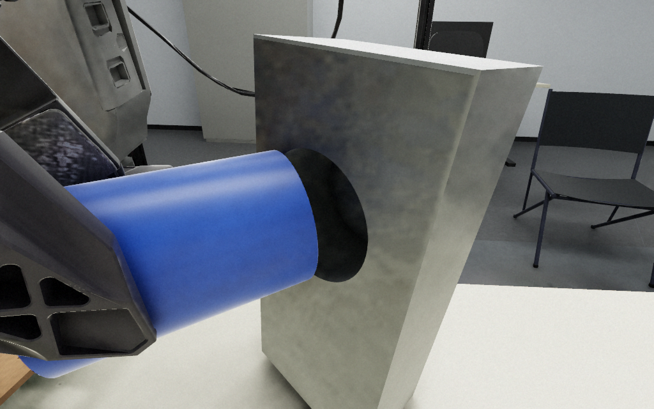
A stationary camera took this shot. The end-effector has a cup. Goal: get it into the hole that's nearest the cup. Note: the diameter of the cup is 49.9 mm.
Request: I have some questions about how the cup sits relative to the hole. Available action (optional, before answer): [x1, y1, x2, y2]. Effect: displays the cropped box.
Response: [50, 29, 430, 409]
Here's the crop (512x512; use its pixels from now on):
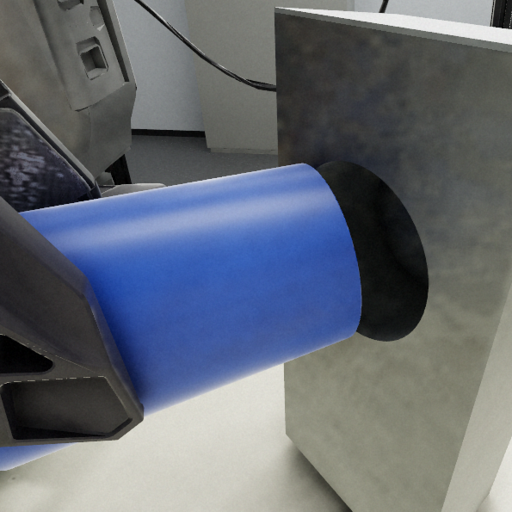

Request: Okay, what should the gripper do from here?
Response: Tilt the cup's back end 6.8 deg toward the bottom of the picture and 13.8 deg to the near side, pivoting on its leading end. Shift the cup 4.5 mm toward the bottom of the picture and 5.2 mm to the near side. Then guide it straight in.
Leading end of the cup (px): [319, 252]
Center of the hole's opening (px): [353, 254]
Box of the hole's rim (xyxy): [297, 160, 427, 341]
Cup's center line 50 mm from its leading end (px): [118, 307]
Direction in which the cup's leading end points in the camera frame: [0.87, -0.24, 0.44]
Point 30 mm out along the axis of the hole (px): [260, 296]
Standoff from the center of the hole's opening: 6.8 mm
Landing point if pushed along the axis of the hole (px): [337, 244]
